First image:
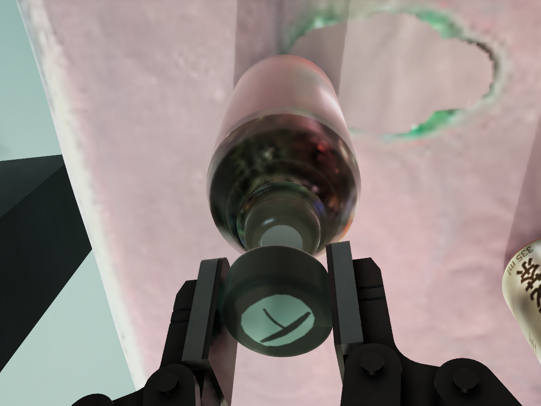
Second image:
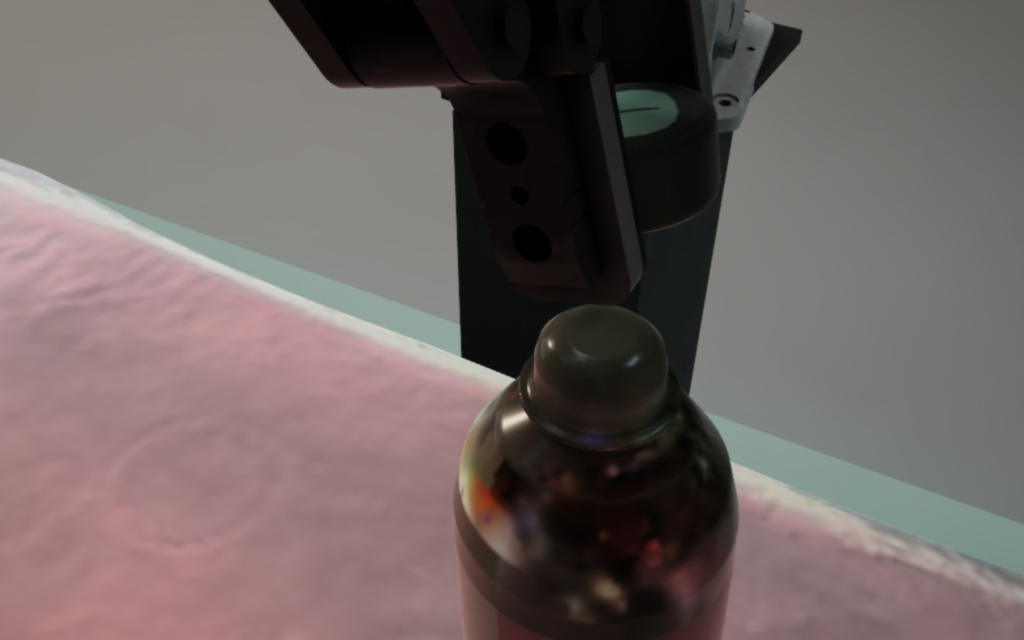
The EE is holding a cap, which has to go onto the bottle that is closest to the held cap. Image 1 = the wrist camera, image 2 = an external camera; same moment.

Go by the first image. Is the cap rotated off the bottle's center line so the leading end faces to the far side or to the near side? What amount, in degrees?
Near side, 10 degrees
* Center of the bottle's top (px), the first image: (281, 243)
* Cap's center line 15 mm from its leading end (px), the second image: (625, 113)
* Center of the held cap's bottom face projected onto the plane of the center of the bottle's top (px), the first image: (283, 233)
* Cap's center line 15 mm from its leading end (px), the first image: (276, 321)
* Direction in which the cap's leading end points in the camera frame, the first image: [0.05, -0.53, 0.85]
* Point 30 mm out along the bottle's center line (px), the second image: (613, 202)
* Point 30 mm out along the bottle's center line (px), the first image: (278, 289)
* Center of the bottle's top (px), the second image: (602, 333)
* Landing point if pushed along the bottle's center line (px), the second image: (616, 342)
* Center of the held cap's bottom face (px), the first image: (279, 283)
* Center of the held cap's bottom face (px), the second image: (631, 196)
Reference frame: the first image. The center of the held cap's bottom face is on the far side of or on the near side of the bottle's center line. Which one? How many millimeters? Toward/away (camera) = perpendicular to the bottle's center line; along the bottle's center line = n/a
Near side, 4 mm
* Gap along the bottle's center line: 33 mm
